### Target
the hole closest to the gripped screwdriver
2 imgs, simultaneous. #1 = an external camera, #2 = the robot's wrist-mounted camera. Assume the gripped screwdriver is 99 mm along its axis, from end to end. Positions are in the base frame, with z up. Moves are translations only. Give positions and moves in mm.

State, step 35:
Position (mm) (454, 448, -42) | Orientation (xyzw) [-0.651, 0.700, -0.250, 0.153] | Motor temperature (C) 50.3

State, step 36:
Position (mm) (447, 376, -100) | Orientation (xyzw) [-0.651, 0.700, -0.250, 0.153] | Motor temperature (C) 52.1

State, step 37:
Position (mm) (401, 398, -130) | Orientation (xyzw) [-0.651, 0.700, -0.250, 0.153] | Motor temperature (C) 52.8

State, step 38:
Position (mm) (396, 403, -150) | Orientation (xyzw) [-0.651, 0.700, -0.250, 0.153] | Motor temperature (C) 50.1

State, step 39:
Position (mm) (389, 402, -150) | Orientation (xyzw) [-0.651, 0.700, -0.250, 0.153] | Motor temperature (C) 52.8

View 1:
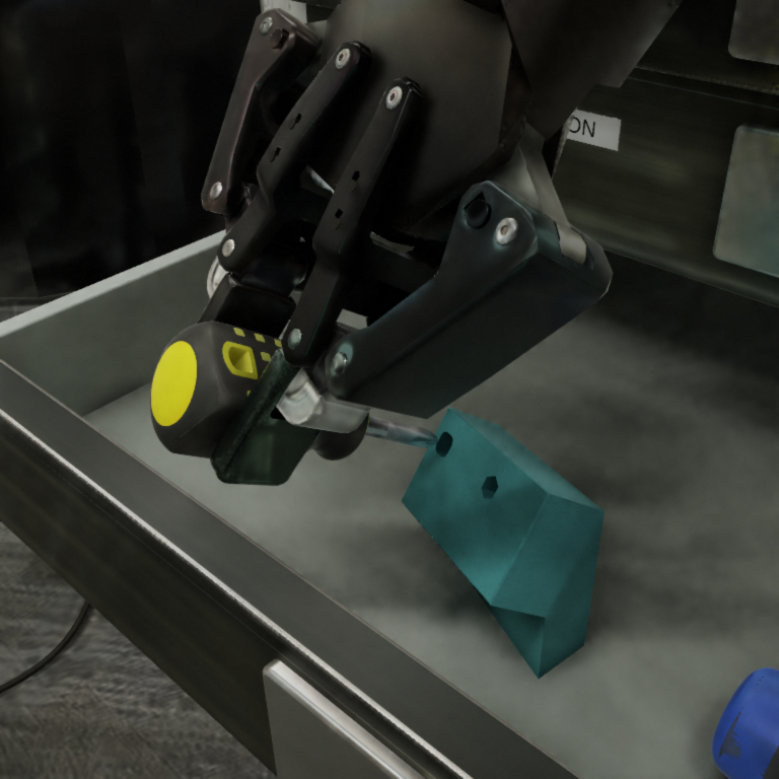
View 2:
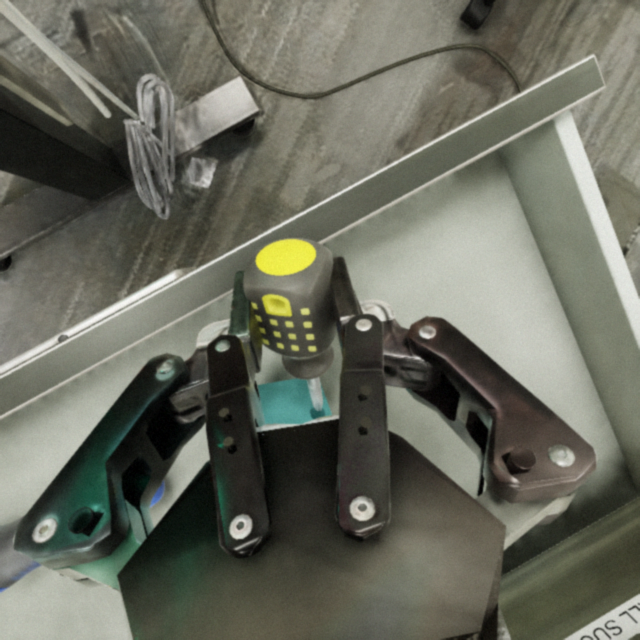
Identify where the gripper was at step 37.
(401, 398, -130)
